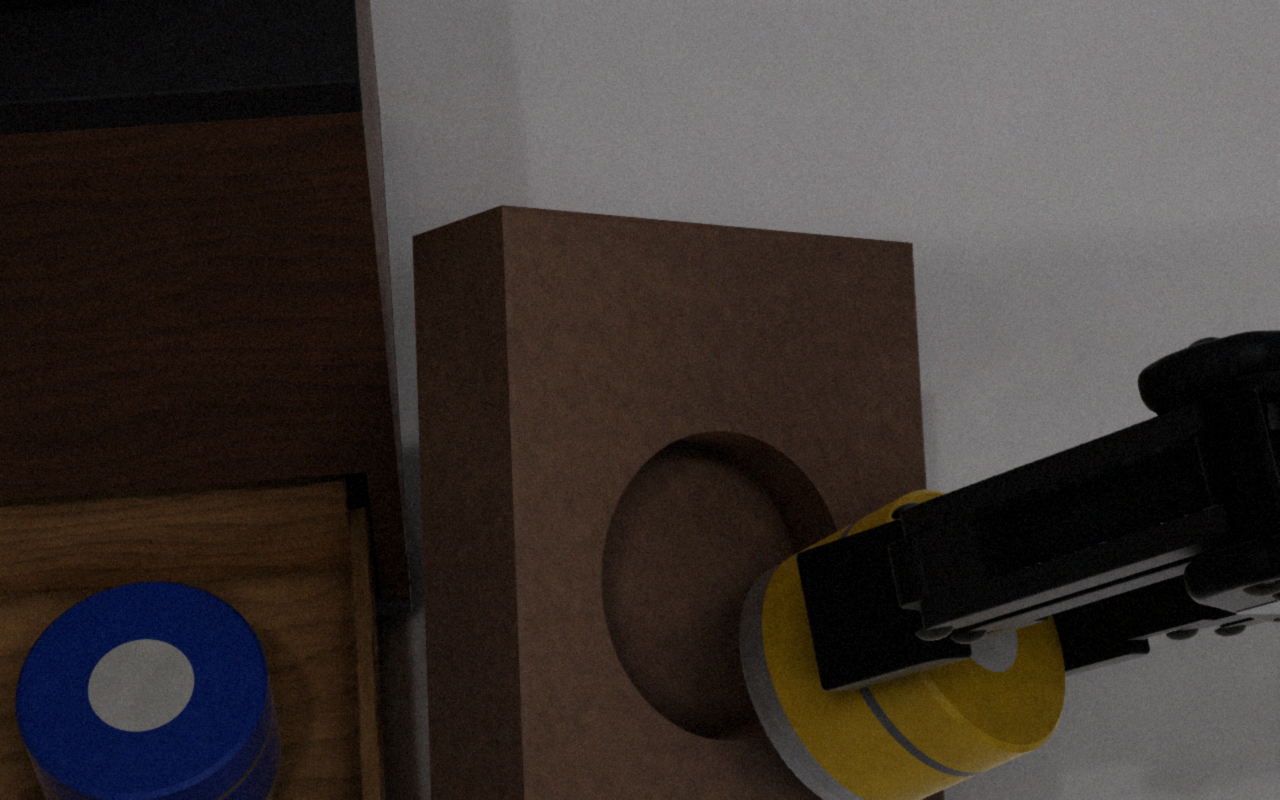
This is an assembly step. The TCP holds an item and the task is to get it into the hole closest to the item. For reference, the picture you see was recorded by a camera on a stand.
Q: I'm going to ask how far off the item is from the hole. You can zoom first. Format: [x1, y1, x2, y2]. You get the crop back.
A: [370, 90, 1080, 800]
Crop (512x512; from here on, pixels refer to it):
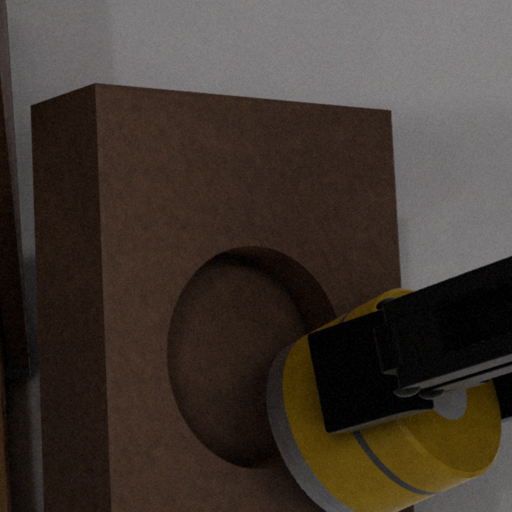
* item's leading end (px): (332, 431)
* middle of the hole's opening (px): (258, 356)
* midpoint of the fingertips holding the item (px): (407, 381)
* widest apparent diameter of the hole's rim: 224 px
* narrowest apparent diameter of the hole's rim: 176 px
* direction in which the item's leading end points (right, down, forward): [-0.69, 0.43, 0.58]
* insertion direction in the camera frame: [-0.58, 0.12, 0.81]
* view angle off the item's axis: 55°
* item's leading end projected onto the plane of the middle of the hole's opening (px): (305, 432)
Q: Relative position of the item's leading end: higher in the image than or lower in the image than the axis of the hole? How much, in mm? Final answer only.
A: 15.5 mm lower
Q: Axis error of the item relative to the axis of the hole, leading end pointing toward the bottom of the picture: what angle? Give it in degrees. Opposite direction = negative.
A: 19
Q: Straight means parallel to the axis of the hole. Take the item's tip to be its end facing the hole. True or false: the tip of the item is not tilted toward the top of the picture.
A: True
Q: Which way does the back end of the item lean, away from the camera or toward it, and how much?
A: Away from the camera, 14 degrees.
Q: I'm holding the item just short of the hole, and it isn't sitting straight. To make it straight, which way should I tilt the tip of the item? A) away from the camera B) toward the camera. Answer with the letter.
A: A
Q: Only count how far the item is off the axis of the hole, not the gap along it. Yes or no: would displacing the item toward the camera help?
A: Yes
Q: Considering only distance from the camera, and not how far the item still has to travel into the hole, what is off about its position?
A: It is too far from the camera
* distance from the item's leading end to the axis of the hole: 18.7 mm
